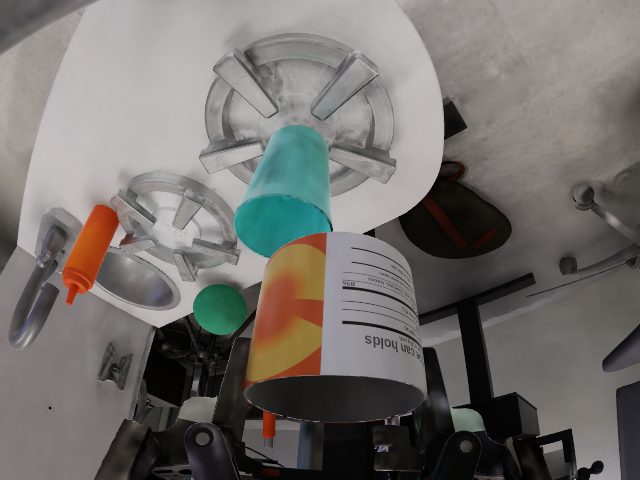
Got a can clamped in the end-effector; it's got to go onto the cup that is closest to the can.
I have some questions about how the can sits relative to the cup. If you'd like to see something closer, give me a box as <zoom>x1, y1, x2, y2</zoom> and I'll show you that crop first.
<zoom>180, 140, 520, 480</zoom>
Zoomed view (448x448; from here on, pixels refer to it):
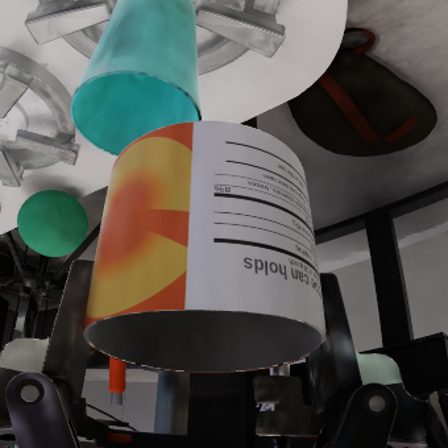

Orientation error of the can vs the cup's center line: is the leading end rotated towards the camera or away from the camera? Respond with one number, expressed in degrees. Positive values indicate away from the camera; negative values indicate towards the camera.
+4

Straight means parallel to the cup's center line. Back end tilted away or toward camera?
toward

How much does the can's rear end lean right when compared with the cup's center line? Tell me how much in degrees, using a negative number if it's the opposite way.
0

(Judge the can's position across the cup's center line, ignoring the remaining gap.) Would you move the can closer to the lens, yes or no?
Yes

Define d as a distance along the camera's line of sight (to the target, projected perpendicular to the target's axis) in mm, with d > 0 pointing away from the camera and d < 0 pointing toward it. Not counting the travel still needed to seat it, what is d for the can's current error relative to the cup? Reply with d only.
2.4

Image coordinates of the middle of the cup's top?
x=134, y=121

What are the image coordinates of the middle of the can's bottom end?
x=207, y=187

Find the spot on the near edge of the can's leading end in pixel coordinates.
x=222, y=118

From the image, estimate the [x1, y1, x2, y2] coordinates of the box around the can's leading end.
[111, 118, 304, 235]

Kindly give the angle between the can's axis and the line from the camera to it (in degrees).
54

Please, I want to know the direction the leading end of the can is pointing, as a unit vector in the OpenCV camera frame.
[0.05, -0.72, 0.69]

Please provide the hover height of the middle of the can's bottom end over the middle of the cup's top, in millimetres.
23.7

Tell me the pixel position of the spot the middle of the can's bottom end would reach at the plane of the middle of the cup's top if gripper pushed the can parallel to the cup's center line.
x=209, y=133

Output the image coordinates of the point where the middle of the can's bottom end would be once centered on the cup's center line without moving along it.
x=125, y=175
